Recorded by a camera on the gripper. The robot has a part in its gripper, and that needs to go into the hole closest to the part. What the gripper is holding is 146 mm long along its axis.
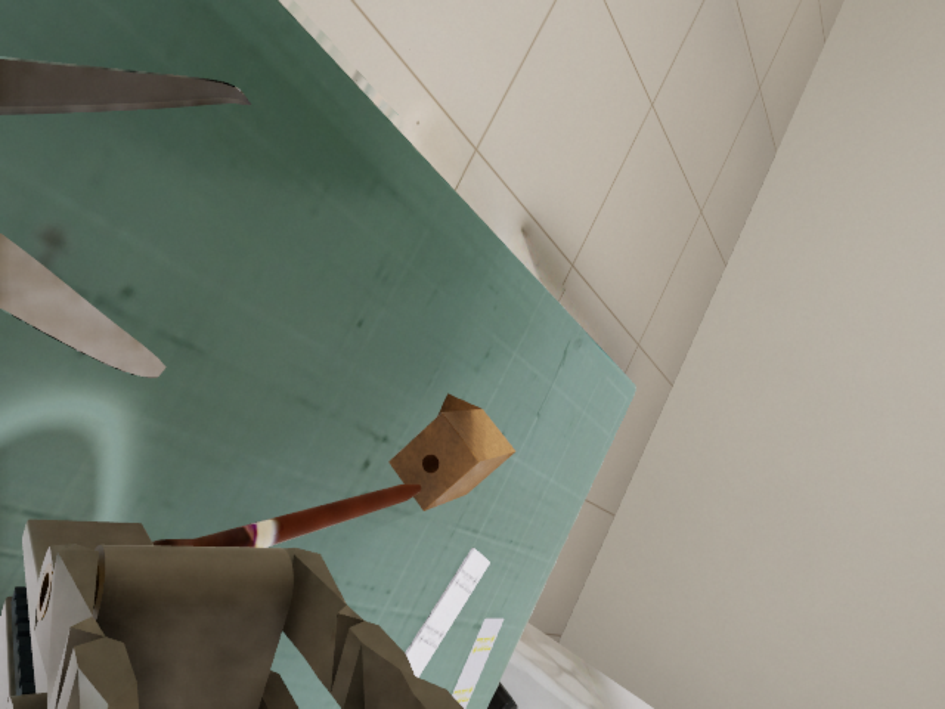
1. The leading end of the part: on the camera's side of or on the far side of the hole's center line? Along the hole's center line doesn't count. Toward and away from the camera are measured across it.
Far side
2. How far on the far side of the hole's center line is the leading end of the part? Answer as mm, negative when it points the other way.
3.0
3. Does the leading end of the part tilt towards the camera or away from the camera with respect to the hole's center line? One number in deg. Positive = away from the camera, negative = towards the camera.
0.6
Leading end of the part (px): (417, 488)
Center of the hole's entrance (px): (430, 463)
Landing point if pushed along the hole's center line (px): (429, 484)
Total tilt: 0.6°
